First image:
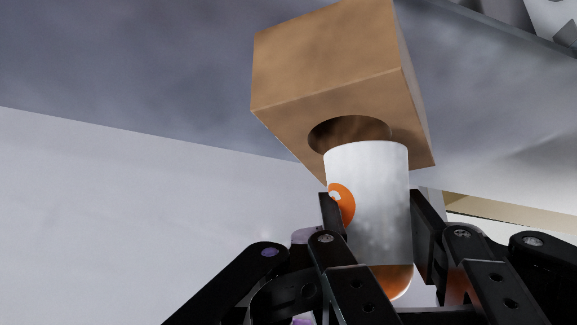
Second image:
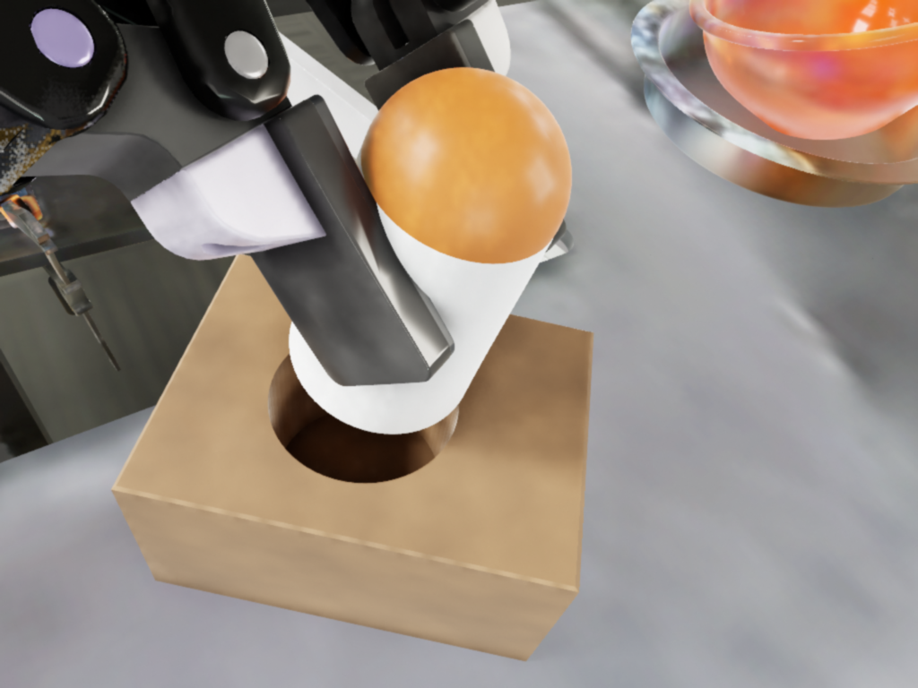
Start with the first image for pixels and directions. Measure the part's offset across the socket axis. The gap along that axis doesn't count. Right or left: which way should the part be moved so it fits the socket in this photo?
left
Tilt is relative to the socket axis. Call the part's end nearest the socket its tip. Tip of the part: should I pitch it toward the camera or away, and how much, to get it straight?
Away, 12°
